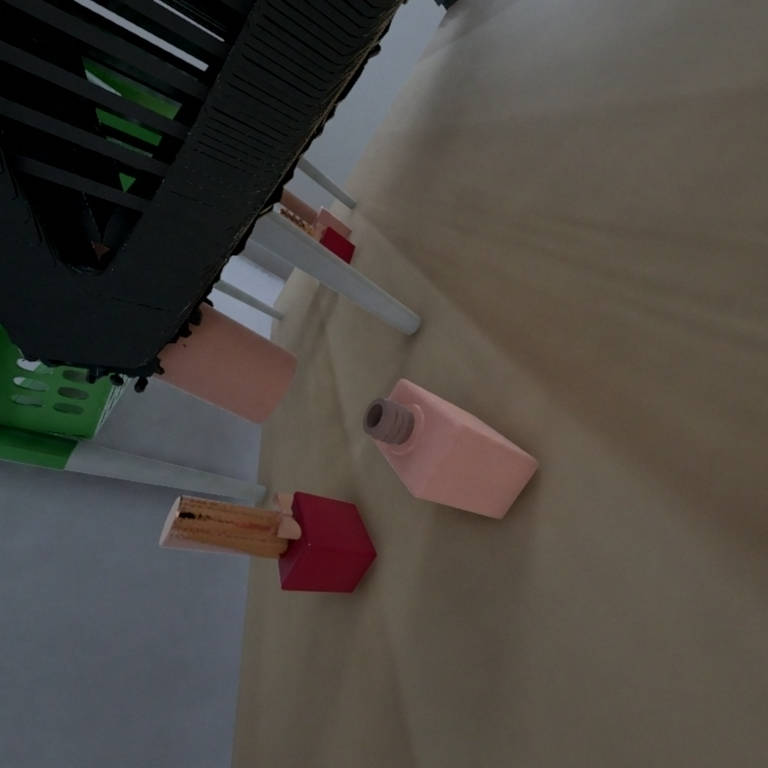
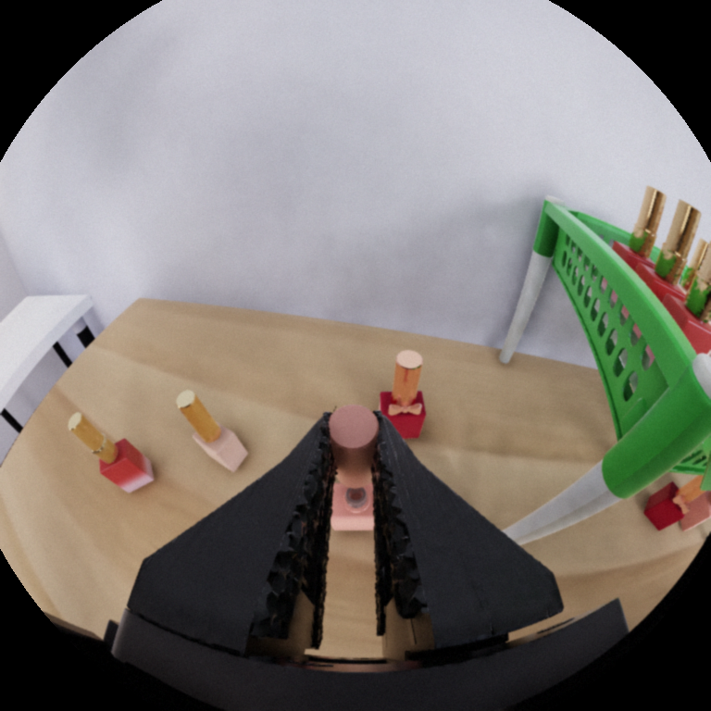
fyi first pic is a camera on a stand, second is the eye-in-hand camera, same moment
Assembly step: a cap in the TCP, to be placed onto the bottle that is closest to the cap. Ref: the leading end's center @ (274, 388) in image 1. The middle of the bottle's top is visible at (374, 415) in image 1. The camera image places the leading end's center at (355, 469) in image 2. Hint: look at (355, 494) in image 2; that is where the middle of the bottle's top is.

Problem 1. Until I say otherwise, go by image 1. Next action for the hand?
Tilt the cap's rear end 6° toward the bottom of the picture, pivoting on its leading end. Move the cap 2.9 mm toward the top of the picture and 1.4 mm nearer to the camera. Then push it straight on.
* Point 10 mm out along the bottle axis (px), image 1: (342, 402)
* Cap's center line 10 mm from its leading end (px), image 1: (230, 365)
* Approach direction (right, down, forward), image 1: [0.76, 0.38, 0.52]
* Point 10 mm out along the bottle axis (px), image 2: (355, 487)
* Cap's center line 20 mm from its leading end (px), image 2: (354, 453)
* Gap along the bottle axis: 25.9 mm
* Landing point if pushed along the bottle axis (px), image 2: (356, 488)
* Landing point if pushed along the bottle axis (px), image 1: (367, 424)
